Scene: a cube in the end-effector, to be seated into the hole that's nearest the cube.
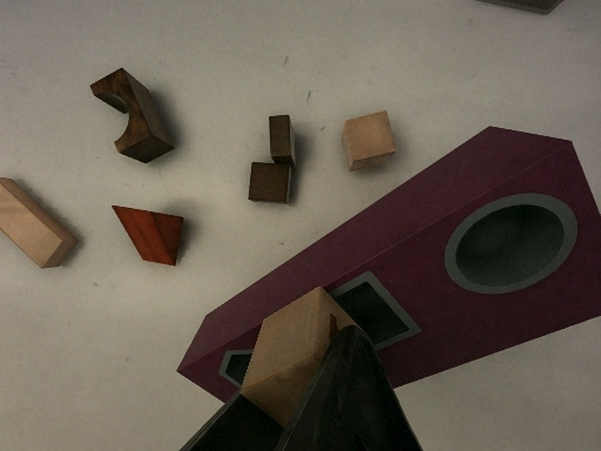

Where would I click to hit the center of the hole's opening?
(355, 323)

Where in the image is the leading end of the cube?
(314, 326)

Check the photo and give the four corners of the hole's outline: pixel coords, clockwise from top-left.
(301, 316), (366, 280), (410, 329), (345, 357)

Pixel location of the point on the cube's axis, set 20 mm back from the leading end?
(310, 372)

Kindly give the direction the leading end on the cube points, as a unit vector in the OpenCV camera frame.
[0.12, -0.42, 0.90]

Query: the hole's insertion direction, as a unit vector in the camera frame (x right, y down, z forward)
[0.08, -0.46, 0.88]

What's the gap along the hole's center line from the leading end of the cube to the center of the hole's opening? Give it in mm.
2 mm

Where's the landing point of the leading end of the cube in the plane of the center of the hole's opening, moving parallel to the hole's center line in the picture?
(314, 323)

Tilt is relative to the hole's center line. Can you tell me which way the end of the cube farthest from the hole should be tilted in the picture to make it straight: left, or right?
Right

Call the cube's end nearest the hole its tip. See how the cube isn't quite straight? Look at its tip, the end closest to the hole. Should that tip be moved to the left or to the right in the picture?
Left

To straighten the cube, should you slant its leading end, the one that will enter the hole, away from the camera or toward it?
toward
